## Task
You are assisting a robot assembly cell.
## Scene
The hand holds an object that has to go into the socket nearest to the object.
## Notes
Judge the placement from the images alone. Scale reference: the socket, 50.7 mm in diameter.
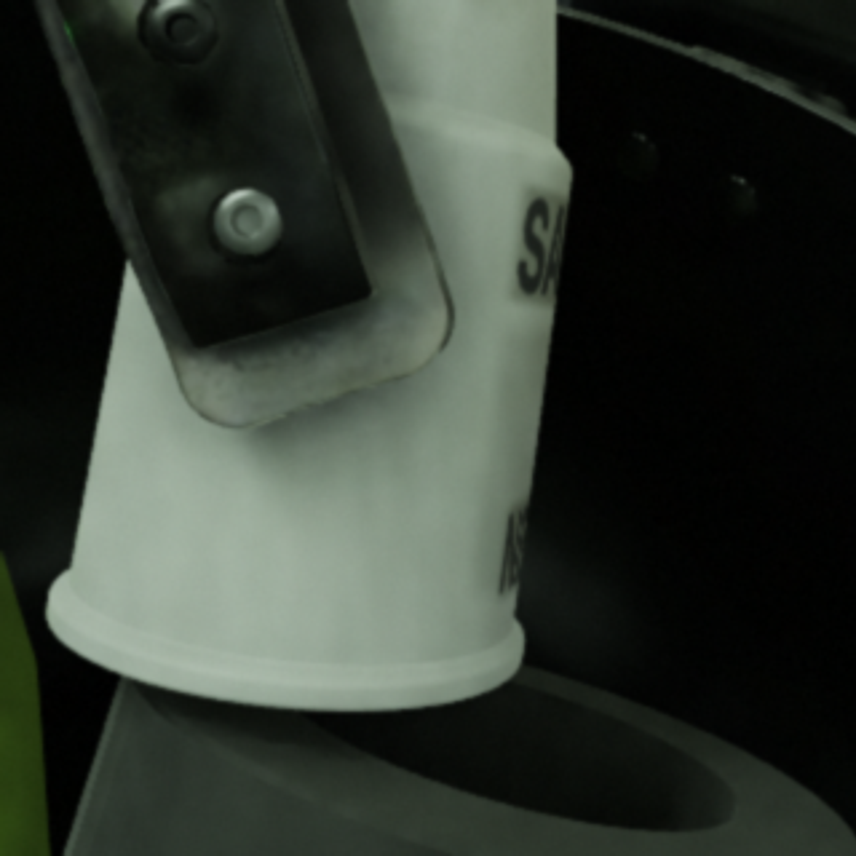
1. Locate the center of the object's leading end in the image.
(296, 629)

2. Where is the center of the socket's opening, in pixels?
(513, 733)

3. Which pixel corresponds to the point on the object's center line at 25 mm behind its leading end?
(334, 384)

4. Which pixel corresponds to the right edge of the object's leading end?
(521, 661)

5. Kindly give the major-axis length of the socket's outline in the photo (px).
478

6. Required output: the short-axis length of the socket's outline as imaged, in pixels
119

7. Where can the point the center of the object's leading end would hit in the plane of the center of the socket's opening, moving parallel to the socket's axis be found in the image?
(279, 683)

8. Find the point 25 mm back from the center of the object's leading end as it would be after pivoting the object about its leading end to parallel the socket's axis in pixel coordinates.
(372, 391)

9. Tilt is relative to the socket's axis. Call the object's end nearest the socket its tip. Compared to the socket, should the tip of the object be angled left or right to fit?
Left.

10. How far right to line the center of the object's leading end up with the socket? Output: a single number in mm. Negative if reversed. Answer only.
24.4

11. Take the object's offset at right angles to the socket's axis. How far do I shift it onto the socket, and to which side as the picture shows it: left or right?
24.4 mm to the right

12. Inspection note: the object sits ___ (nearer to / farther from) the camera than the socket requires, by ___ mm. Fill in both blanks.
Nearer to, 6.0 mm

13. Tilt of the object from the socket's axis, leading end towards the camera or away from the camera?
away
